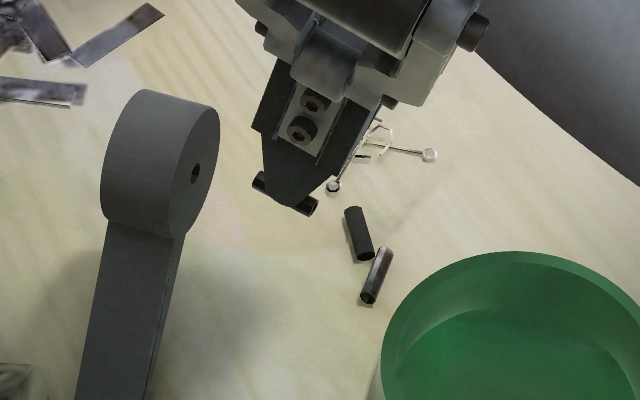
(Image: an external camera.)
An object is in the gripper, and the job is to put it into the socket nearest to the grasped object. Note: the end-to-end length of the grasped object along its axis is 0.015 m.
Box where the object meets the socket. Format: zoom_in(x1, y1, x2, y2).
zoom_in(120, 20, 360, 260)
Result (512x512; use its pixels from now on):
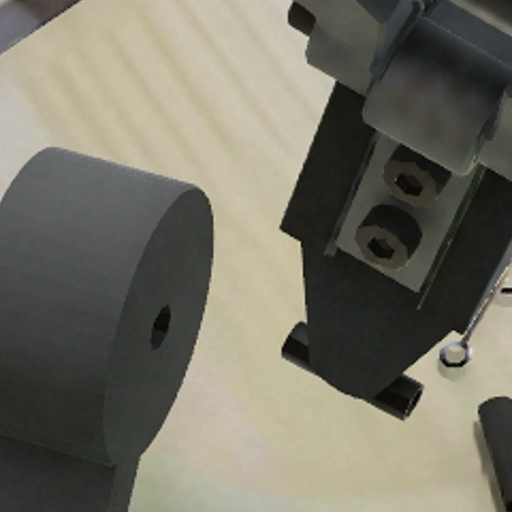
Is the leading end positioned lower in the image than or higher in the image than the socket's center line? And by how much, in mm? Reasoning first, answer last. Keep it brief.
Leading end at [291, 338], socket at [160, 327]
Gap along the axis ≈ 16.4 mm
Pushed straight in, it lands at [148, 298]
Its miss has a component of 25.1 px up in the image
Scale that way ≈ 9.21 px/mm
Offset = 25.1 / 9.21 = 2.7 mm
Answer: Higher, 2.7 mm
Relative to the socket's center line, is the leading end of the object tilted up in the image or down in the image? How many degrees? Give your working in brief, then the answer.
Leading end at [291, 338]
10 mm back along its center line: [373, 382]
If it were straight, that would be at [380, 364]
The difference has a component of 19.1 px down in the image
At about 9.47 px/mm, that's 19.1 / 9.47 = 2.0 mm
Its back end leans asin(2.0 / 10) = 12° that way, so its leading end points up in the image
Answer: Up, 12 degrees
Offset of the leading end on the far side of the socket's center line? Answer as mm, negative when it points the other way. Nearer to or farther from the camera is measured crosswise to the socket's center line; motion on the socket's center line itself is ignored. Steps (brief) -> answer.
Leading end at [291, 338], socket at [160, 327]
Gap along the axis ≈ 16.4 mm
Pushed straight in, it lands at [148, 298]
Its miss has a component of 20.1 px towards the camera
Scale that way ≈ 2.6 px/mm
Offset = 20.1 / 2.6 = 7.7 mm
Answer: -7.7
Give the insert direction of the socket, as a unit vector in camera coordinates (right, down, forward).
[-0.94, -0.27, 0.19]
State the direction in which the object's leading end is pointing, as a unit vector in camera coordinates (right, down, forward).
[-0.88, -0.46, 0.15]
